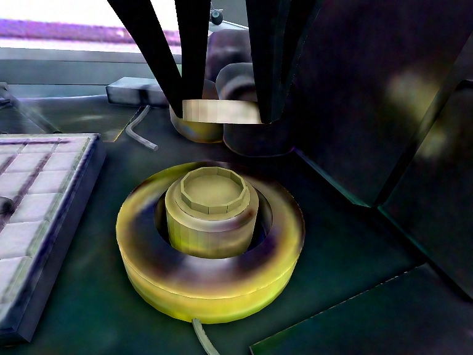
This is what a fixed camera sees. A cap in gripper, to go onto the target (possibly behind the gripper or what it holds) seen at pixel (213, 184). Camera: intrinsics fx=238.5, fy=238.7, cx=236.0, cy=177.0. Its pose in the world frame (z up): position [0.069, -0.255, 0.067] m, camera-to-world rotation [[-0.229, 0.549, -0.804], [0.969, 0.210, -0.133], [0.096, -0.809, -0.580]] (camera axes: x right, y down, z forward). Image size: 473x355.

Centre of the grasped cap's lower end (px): (227, 121)
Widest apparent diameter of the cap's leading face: 88 px
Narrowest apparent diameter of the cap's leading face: 3 px
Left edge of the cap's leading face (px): (183, 120)
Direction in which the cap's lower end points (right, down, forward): [-0.03, 0.97, 0.26]
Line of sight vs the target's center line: 52.4 degrees
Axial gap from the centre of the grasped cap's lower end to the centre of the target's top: 33 mm
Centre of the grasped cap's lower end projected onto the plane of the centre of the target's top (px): (222, 179)

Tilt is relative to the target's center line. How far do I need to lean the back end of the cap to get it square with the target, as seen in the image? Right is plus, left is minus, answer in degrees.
2.7°

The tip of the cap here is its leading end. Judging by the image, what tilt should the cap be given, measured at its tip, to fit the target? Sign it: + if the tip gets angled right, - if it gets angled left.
-2.7°

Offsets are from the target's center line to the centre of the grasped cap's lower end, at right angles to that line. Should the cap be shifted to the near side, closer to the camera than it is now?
Yes

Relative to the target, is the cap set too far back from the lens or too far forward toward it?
Too far back from the lens, 5 mm.

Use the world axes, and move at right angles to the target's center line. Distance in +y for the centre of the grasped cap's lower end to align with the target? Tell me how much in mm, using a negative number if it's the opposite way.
-3

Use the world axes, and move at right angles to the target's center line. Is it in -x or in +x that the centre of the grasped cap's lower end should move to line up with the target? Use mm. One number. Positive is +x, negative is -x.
6

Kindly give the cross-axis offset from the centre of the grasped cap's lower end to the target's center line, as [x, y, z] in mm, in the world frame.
[6.2, -3.3, 0.0]

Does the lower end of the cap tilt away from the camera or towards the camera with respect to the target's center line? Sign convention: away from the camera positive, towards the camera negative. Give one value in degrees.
-20.7

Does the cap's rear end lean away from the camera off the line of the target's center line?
Yes
